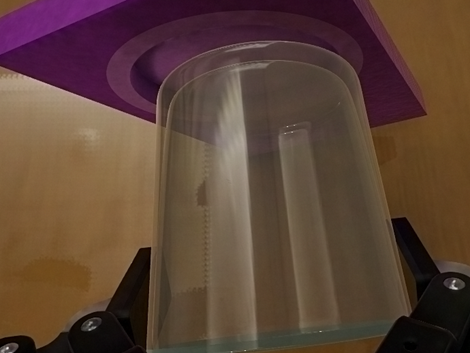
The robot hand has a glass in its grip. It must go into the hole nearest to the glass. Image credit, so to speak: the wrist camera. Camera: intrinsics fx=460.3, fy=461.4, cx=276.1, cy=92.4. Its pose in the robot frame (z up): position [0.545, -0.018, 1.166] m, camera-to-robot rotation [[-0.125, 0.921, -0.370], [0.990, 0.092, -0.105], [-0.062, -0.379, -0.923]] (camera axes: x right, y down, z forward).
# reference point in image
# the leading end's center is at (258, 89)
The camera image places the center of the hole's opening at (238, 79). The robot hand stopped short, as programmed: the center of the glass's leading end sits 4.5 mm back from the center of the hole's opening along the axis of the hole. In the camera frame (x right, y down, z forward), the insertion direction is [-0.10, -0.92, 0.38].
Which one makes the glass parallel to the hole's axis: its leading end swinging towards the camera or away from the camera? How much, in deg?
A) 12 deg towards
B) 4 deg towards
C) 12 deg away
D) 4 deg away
B
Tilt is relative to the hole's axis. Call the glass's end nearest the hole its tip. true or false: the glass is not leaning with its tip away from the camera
false
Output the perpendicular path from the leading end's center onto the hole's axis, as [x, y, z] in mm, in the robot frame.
[1.7, -7.4, 1.0]
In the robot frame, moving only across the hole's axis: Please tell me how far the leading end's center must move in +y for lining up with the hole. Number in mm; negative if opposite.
-7.4
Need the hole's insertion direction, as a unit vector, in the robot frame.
[-0.98, -0.22, 0.00]
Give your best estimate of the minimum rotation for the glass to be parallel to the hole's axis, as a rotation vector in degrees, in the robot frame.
[-1, 4, 0]
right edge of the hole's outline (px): (341, 71)
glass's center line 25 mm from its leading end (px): (264, 148)
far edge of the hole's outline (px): (243, 115)
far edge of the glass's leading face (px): (260, 124)
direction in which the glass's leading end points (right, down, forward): [-0.10, -0.89, 0.44]
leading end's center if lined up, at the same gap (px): (239, 90)
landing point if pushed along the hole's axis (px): (257, 78)
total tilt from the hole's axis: 4 deg
